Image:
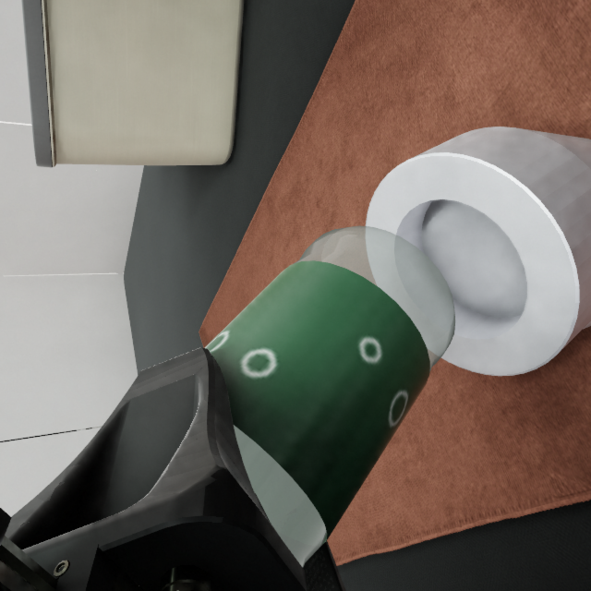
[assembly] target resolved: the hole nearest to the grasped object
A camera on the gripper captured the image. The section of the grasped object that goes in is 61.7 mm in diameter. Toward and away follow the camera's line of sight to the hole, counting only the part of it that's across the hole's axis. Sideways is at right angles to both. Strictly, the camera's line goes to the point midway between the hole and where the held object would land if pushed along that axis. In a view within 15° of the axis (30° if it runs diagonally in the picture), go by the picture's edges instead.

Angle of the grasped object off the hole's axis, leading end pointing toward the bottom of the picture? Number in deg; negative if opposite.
-14

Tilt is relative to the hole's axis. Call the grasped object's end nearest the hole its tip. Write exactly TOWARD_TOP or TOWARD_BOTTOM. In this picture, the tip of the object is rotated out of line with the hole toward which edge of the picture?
TOWARD_TOP
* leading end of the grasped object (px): [383, 289]
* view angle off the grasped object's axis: 51 degrees
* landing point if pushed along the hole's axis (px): [440, 251]

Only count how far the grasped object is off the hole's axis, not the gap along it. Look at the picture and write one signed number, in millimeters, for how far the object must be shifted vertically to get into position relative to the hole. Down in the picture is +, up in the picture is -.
+10.1 mm

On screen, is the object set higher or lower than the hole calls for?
higher

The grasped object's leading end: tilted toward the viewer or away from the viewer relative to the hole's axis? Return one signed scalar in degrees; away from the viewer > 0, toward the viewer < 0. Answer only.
1
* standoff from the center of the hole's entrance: 35.9 mm
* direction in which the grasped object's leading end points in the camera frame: [0.58, -0.61, 0.53]
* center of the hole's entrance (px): [453, 272]
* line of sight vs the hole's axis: 44 degrees
